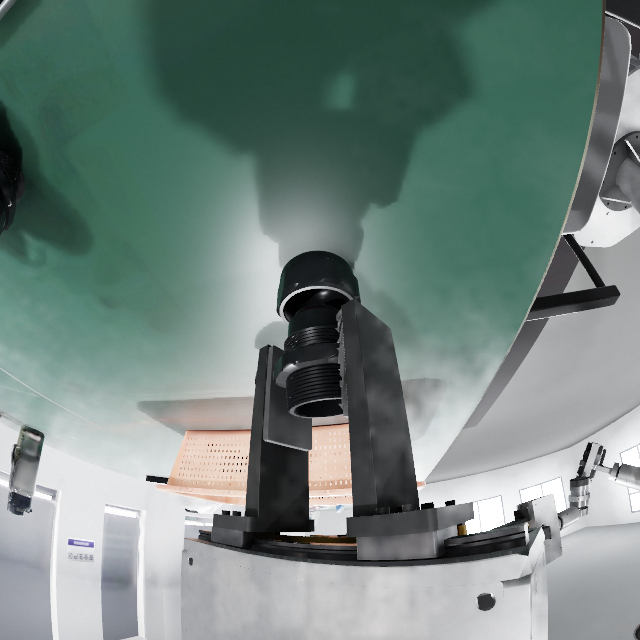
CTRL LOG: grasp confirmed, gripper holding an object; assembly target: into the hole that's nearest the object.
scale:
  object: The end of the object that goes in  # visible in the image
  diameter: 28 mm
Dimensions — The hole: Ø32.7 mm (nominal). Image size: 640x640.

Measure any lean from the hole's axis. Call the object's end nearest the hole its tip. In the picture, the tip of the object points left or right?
left

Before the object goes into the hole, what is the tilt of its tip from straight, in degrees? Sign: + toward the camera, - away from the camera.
+5°

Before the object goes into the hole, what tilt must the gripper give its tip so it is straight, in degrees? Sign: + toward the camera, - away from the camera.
-5°

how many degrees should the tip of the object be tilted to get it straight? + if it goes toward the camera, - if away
-5°

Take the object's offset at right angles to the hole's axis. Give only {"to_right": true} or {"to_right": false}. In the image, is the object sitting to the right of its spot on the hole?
{"to_right": false}

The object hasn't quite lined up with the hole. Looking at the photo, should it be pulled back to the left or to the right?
It should be pulled back to the right.
